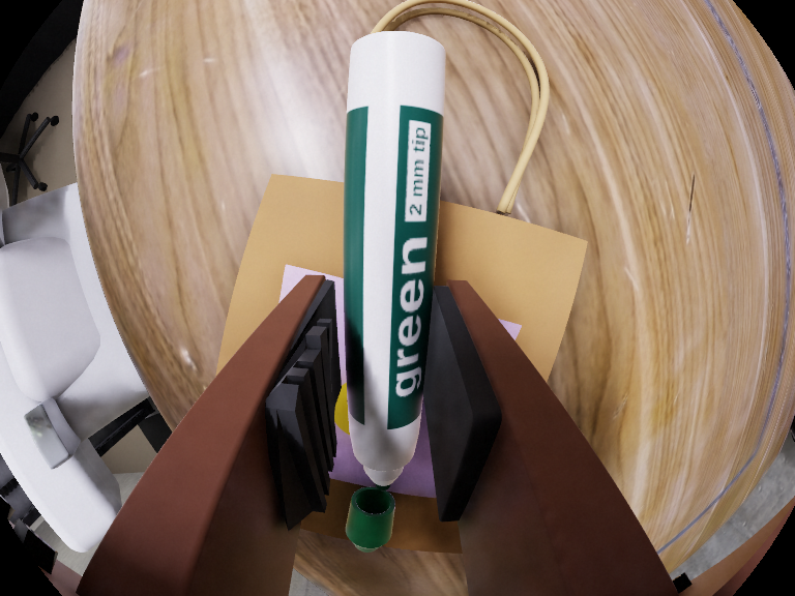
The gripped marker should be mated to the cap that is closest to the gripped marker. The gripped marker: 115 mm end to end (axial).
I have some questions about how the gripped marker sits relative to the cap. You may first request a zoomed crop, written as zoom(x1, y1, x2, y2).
zoom(280, 380, 490, 590)
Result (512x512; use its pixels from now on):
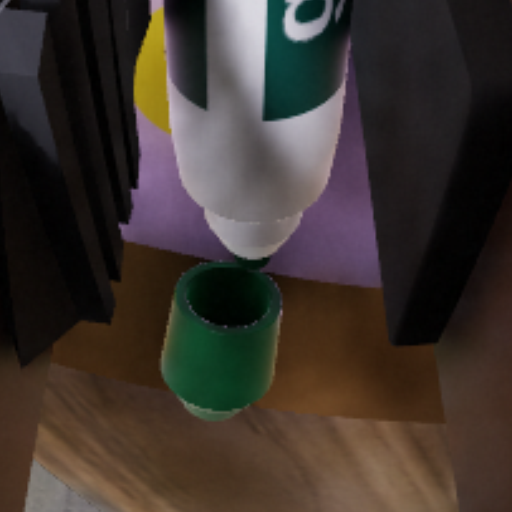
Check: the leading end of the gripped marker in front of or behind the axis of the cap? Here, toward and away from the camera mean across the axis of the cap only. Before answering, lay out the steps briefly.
Leading end at (252, 267), cap at (229, 295)
Gap along the axis ≈ 12.2 mm
Pushed straight in, it lands at (241, 323)
Its miss has a component of 26.1 px toward the viewer
Scale that way ≈ 4.85 px/mm
Offset = 26.1 / 4.85 = 5.4 mm
Final answer: In front
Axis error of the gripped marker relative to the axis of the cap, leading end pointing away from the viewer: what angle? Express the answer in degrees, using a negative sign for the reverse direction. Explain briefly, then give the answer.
If it were straight, the gripped marker would be seen about 45° from end-on
It's seen about 34° from end-on
Its rear end leans 45 - 34 = 11° toward the viewer, so its leading end points away from the viewer
Final answer: 11
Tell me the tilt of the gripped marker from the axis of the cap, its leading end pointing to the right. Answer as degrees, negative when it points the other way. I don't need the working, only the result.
5
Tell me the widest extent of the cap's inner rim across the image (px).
86 px
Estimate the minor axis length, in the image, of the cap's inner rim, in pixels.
58 px
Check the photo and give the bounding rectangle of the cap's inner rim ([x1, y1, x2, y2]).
[186, 266, 271, 325]
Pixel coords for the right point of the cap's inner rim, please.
(271, 301)
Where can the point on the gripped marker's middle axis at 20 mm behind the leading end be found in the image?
(254, 172)
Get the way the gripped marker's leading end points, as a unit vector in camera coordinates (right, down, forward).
[-0.04, 0.94, 0.35]
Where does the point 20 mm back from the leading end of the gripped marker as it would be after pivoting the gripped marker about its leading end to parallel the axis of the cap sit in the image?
(272, 152)
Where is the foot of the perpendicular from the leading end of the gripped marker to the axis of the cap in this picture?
(238, 238)
